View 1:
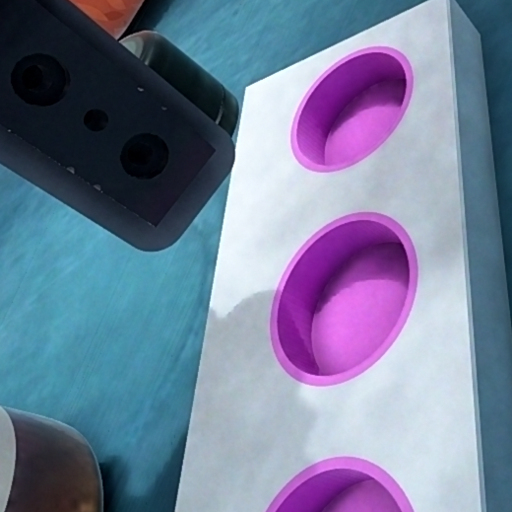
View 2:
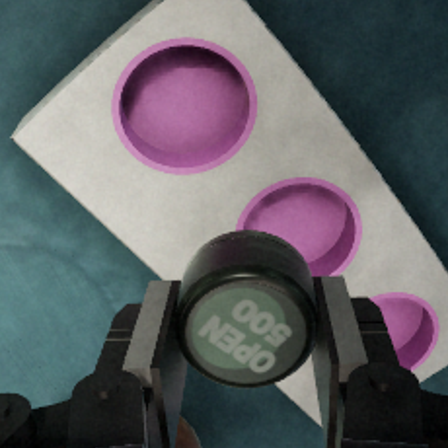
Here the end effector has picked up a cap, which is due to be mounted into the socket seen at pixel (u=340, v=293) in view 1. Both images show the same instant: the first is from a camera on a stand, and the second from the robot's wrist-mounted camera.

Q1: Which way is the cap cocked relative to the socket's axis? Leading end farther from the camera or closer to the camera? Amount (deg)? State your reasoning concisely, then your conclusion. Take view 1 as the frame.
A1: Leading end at (180, 156)
10 mm back along its center line: (135, 123)
If it were straight, that would be at (136, 127)
The difference has a component of 3.3 px farther from the camera
At about 2.66 px/mm, that's 3.3 / 2.66 = 1.2 mm
Its back end leans asin(1.2 / 10) = 7° that way, so its leading end points closer to the camera
Final answer: closer, 7°
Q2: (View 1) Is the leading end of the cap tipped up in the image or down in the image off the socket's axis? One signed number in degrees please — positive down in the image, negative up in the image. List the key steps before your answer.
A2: Leading end at (180, 156)
10 mm back along its center line: (135, 123)
If it were straight, that would be at (136, 127)
The difference has a component of 3.1 px up in the image
At about 5.88 px/mm, that's 3.1 / 5.88 = 0.5 mm
Its back end leans asin(0.5 / 10) = 3° that way, so its leading end points down in the image
Final answer: +3
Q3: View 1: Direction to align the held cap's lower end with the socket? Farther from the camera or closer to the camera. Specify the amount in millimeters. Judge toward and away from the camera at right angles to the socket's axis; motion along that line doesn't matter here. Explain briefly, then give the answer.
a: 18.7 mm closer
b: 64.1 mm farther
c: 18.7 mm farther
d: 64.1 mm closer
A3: View 1: leading end at (180, 156), socket at (340, 293)
View 2: leading end at (247, 289), socket at (299, 236)
Let g be the gap along the axis, d the offset away from view 1's camera, and s the offset downward in view 1
s ≈ -6.0 mm
In view 1 it looks 38.1 mm out along the axis: 0.7 g + 0.72 d + 0.02 s = 38.1
In view 2 it looks -15.1 mm across the axis (right is positive): -0.93 d - 0.38 s = -15.1
Solving: g = 35.4 mm, d = 18.7 mm
Final answer: a
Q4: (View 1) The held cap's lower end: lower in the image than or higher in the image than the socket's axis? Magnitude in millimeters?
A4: higher, 6.0 mm
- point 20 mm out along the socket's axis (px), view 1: (273, 254)
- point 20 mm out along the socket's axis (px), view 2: (313, 273)
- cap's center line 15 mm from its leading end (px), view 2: (247, 324)
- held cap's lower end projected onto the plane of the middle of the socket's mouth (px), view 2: (232, 219)
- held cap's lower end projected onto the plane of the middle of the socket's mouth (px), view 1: (304, 236)
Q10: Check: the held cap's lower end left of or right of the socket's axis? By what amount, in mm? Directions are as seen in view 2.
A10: left, 16.2 mm
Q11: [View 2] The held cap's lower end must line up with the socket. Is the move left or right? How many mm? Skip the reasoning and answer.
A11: right, 16.2 mm
